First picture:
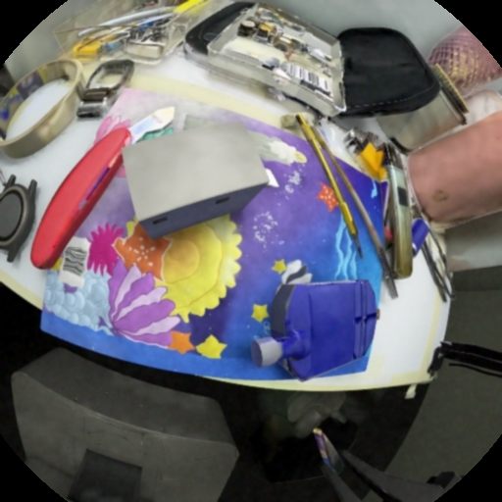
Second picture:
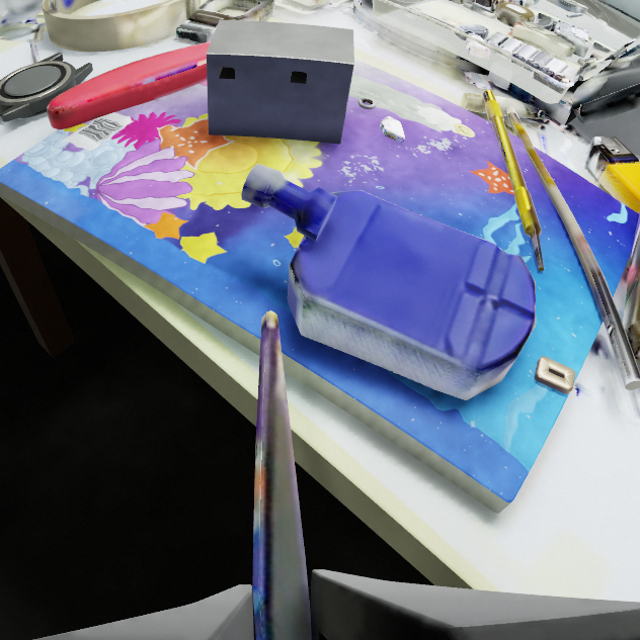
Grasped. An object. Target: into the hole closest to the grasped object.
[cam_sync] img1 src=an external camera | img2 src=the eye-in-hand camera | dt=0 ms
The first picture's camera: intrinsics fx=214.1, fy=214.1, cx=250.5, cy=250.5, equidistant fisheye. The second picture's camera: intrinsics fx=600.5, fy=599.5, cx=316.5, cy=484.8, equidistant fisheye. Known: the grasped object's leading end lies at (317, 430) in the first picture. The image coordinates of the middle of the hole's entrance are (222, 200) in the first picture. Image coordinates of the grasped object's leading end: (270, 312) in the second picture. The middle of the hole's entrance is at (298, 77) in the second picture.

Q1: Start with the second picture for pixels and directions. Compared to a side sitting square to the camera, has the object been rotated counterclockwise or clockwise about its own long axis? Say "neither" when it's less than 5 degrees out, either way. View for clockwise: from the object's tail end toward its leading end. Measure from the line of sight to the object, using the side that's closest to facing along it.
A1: clockwise
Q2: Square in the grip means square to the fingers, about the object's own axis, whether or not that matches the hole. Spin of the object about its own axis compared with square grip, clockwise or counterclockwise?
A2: clockwise
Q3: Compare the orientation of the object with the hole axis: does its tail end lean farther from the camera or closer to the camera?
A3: farther
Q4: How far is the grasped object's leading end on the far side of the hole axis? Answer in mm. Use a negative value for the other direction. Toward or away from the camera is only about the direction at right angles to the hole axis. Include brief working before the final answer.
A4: The second picture: leading end at (270, 312), hole at (298, 77)
The first picture: leading end at (317, 430), hole at (222, 200)
Let g be the gap along the axis, d the offset away from the second picture's camera, and s the offset to the right in the second picture
s ≈ -0.7 mm
In the second picture it looks 48.7 mm out along the axis: 0.49 g + 0.87 d = 48.7
In the first picture it looks 105.6 mm out along the axis: 0.97 g + 0.25 d + 0.08 s = 105.6
Solving: g = 110.5 mm, d = -6.3 mm
Answer: -6.3
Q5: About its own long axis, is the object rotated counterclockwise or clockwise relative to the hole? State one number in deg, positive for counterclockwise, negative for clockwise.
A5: -19
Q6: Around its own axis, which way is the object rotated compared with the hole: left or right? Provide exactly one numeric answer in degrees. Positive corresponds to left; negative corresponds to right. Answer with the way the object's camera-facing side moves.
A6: -19
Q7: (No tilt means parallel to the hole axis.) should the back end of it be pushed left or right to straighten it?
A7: left
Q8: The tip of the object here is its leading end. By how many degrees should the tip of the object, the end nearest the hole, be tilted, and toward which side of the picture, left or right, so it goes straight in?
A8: 7° to the right
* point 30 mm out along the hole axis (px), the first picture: (251, 275)
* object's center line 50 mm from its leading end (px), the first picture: (330, 453)
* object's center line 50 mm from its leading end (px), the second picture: (283, 555)
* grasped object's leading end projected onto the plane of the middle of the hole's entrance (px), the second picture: (298, 60)
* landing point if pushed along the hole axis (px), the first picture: (224, 194)
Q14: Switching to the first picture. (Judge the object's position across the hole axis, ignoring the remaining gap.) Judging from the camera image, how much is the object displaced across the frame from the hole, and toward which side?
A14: 1.6 mm toward the right
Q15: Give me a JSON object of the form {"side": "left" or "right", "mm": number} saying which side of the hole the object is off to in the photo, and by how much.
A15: {"side": "right", "mm": 1.6}
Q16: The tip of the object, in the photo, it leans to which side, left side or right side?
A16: left
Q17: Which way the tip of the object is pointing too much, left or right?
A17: It points too much to the left.
